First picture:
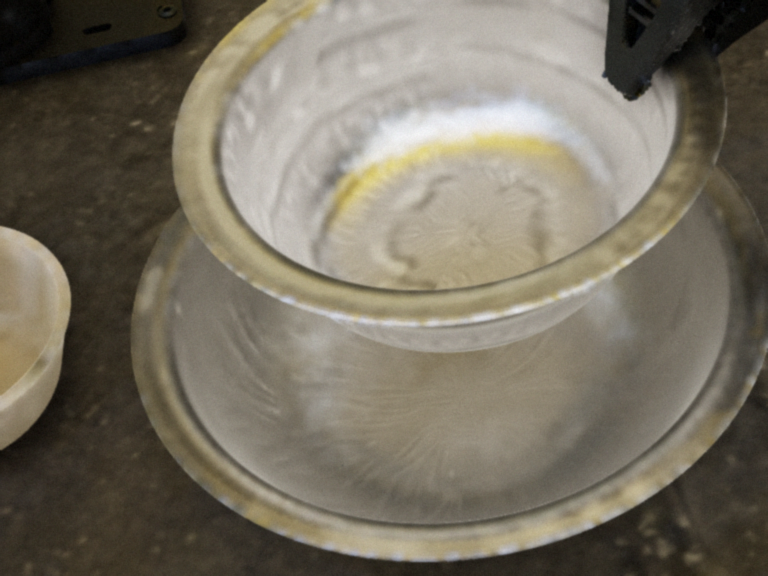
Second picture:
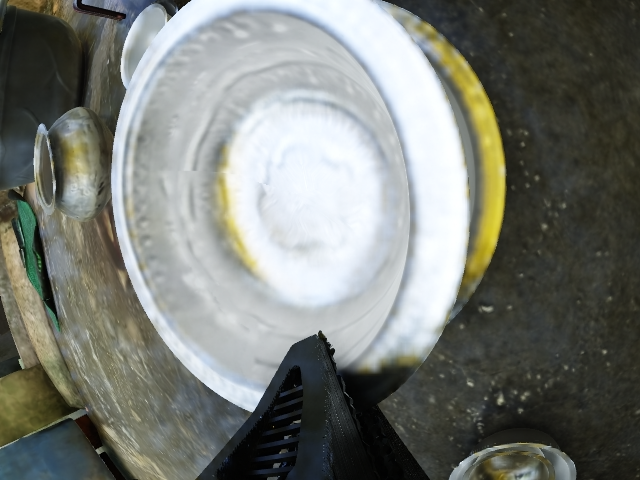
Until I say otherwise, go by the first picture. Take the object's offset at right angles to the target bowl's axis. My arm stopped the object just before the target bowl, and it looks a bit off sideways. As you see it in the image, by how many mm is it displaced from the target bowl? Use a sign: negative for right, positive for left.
-9.9 mm

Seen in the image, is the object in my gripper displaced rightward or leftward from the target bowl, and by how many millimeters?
Rightward, 9.9 mm

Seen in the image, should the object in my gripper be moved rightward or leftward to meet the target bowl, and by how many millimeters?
Leftward, 9.9 mm

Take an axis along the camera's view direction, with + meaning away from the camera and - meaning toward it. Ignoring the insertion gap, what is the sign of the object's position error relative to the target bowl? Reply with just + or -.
+

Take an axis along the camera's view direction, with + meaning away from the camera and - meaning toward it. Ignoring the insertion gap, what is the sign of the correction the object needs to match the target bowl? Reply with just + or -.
-
